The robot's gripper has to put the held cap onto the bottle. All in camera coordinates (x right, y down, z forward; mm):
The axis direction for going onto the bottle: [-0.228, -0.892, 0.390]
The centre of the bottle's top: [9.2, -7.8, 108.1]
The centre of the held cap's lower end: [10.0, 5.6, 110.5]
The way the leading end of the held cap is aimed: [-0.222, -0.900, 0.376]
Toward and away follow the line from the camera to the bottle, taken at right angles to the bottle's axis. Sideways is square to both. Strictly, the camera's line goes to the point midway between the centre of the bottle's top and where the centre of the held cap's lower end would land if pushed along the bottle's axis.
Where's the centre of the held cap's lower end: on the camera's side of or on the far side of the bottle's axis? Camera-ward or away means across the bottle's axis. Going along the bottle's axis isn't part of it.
Far side
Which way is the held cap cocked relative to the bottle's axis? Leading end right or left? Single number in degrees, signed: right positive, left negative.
+1
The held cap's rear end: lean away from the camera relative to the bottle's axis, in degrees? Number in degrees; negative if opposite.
+1
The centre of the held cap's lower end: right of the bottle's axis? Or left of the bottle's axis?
Left
